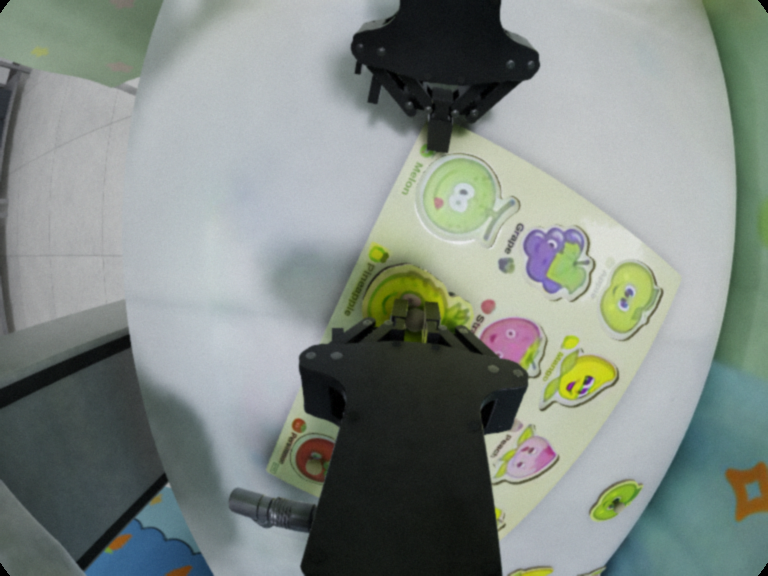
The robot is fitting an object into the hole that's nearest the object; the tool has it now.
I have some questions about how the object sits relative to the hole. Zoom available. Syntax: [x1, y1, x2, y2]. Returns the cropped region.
[290, 200, 520, 430]
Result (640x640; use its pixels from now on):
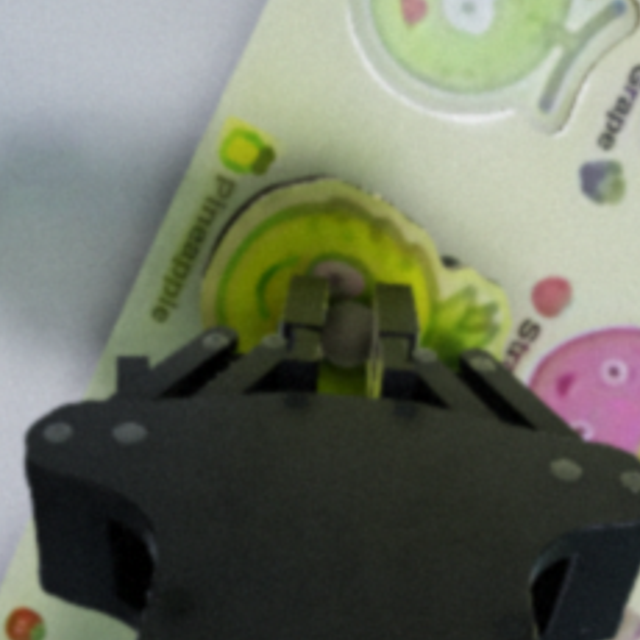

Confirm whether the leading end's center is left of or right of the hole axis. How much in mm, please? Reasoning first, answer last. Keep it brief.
Leading end at (355, 316), hole at (344, 308)
Gap along the axis ≈ 13.2 mm
Pushed straight in, it lands at (355, 302)
Its miss has a component of 10.6 px right
Scale that way ≈ 4.51 px/mm
Offset = 10.6 / 4.51 = 2.4 mm
Final answer: 2.4 mm right

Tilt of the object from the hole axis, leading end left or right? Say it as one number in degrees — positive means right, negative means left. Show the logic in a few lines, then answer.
Leading end at (355, 316)
10 mm back along its center line: (355, 332)
If it were straight, that would be at (355, 328)
The difference has a component of 0.1 px right
At about 5.09 px/mm, that's 0.1 / 5.09 = 0.0 mm
Its back end leans asin(0.0 / 10) = 0° that way
Final answer: 0

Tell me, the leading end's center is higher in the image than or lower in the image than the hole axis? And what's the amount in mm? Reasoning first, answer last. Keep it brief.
Leading end at (355, 316), hole at (344, 308)
Gap along the axis ≈ 13.2 mm
Pushed straight in, it lands at (355, 302)
Its miss has a component of 6.2 px up in the image
Scale that way ≈ 4.4 px/mm
Offset = 6.2 / 4.4 = 1.4 mm
Final answer: 1.4 mm higher

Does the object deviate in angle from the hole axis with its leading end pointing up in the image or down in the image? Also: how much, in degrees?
4° up
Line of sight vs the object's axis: 18°
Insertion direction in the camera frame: [0.09, -0.16, 0.98]
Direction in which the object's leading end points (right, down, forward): [0.09, -0.23, 0.97]
